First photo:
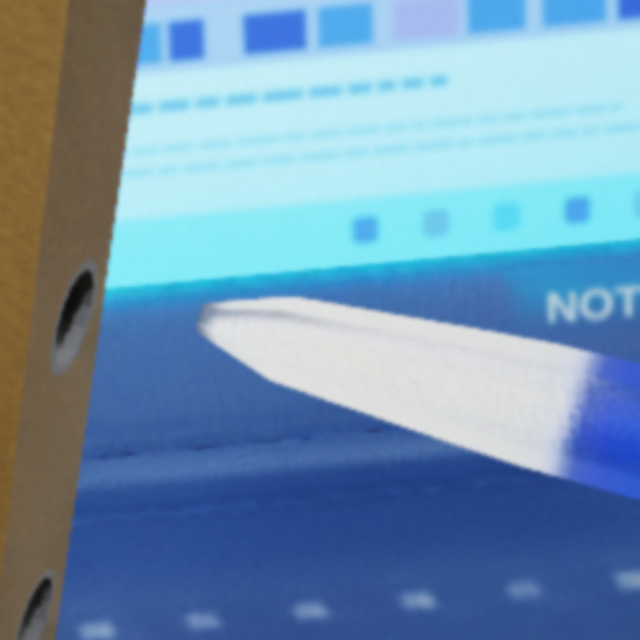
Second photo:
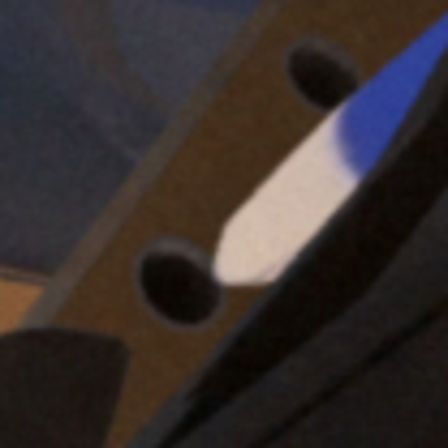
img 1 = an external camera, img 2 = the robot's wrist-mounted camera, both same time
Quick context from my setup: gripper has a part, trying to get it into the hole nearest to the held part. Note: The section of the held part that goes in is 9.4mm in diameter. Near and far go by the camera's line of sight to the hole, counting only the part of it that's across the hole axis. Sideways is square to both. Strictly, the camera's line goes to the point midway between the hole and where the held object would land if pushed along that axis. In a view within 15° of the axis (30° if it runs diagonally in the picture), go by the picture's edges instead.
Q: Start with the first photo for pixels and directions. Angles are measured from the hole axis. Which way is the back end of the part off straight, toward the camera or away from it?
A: Toward the camera, by 2°.
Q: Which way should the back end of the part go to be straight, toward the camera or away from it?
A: Away from the camera, by 2°.
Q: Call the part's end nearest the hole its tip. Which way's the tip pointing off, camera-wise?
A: Away from the camera.
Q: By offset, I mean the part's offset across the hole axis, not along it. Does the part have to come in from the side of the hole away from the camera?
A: No
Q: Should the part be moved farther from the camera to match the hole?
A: Yes
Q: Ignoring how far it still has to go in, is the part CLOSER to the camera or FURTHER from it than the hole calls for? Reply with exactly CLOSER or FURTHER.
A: CLOSER
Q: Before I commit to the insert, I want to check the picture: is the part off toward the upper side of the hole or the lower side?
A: It's off toward the upper side in the picture.
